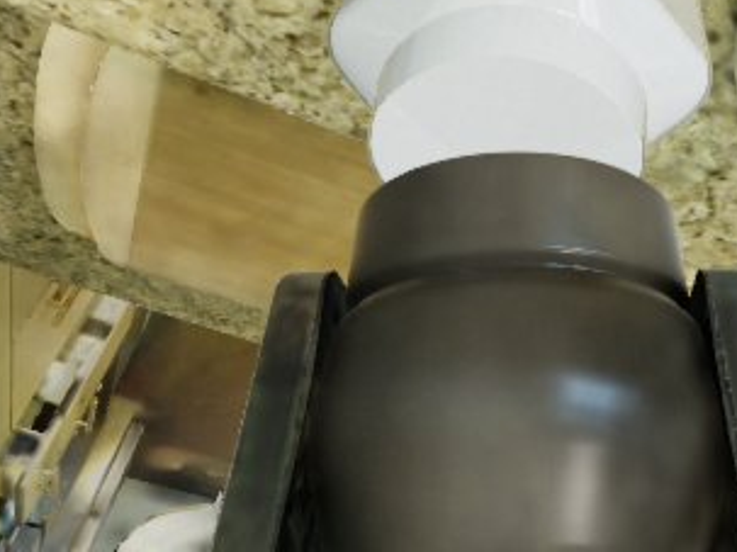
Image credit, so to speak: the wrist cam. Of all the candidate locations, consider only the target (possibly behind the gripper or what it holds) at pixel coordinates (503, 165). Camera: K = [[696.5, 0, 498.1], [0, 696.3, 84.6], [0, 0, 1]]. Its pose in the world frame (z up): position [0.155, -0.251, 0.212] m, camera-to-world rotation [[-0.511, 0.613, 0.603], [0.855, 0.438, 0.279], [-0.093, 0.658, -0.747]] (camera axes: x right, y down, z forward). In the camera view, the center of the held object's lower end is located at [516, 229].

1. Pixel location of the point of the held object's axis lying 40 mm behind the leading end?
[520, 549]
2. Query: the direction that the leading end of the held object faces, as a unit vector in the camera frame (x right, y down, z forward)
[0.00, -0.81, 0.59]
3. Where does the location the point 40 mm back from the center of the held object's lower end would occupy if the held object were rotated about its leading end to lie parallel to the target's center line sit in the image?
[488, 532]
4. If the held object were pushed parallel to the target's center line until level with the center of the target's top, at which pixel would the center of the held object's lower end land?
[519, 196]
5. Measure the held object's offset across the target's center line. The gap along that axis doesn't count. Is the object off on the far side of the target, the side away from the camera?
Yes
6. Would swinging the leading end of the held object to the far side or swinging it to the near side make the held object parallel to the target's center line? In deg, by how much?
far side, 12°
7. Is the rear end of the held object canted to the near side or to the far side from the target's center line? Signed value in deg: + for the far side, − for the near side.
12
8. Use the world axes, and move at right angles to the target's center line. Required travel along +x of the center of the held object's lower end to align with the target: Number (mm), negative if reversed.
-5
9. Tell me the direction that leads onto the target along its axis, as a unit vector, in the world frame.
[0.00, 0.00, -1.00]
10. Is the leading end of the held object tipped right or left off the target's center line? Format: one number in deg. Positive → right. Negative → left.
-6
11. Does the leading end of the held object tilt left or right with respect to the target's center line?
left
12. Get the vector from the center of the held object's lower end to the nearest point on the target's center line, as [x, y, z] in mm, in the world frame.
[-4.6, -5.7, 0.0]
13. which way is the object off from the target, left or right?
right
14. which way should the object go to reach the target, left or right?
left
